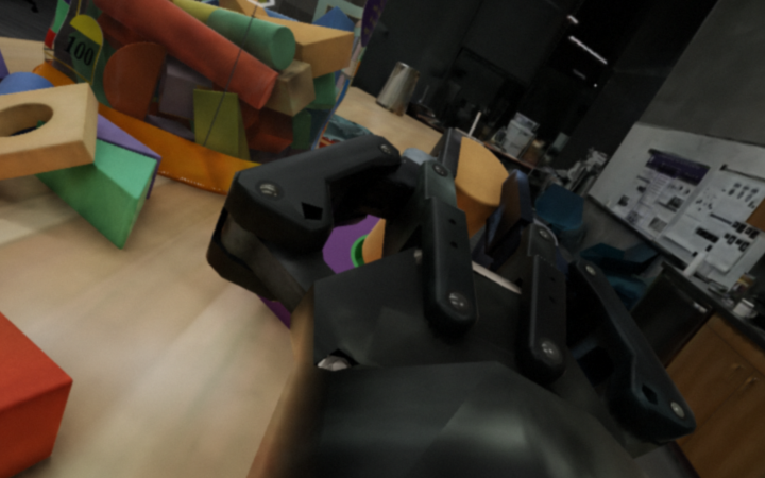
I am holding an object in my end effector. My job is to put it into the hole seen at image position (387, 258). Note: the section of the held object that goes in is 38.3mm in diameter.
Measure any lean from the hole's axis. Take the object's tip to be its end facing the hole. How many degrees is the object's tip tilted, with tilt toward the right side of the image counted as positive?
-15°
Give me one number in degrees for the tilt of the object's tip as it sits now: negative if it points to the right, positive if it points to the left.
+15°
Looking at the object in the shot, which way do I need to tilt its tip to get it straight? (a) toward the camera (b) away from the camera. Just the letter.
a
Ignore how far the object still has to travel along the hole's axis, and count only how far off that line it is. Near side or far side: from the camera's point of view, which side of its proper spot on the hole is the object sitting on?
Near side
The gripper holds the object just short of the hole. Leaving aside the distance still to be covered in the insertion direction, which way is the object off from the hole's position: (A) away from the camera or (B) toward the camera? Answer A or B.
B
